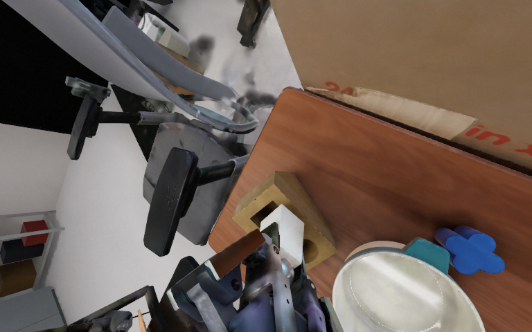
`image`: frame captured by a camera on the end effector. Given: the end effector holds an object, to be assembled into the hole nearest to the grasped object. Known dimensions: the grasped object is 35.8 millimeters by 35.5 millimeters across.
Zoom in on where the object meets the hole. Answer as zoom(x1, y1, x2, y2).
zoom(230, 150, 340, 260)
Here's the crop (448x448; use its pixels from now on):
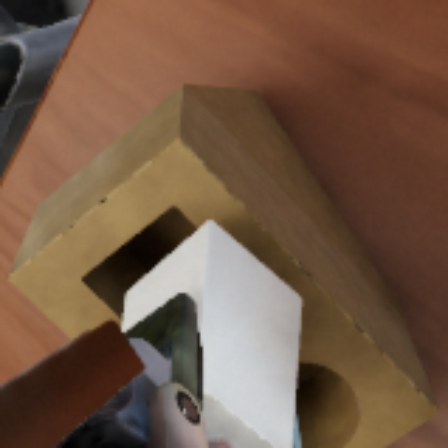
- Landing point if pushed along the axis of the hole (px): [212, 283]
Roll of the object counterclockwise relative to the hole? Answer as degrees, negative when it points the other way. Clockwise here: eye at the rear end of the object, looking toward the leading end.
5
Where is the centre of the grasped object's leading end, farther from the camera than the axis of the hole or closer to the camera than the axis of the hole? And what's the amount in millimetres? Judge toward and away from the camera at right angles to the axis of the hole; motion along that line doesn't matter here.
Closer, 1 mm
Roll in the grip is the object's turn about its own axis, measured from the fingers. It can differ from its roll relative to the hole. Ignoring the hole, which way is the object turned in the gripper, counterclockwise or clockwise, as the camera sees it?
It's turned counterclockwise in the gripper.
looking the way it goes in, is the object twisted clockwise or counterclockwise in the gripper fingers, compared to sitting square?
counterclockwise
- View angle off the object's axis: 36 deg
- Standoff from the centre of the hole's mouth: 6 mm
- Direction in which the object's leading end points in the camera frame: [0.13, -0.34, 0.93]
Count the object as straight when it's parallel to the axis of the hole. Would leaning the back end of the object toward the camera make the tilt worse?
No
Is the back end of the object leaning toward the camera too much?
No
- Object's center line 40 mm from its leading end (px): [204, 398]
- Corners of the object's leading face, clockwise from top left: [124, 291], [210, 216], [304, 297], [214, 367]
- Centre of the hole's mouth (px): [169, 285]
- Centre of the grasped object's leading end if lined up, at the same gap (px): [168, 296]
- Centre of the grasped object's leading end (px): [212, 294]
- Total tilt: 4 deg
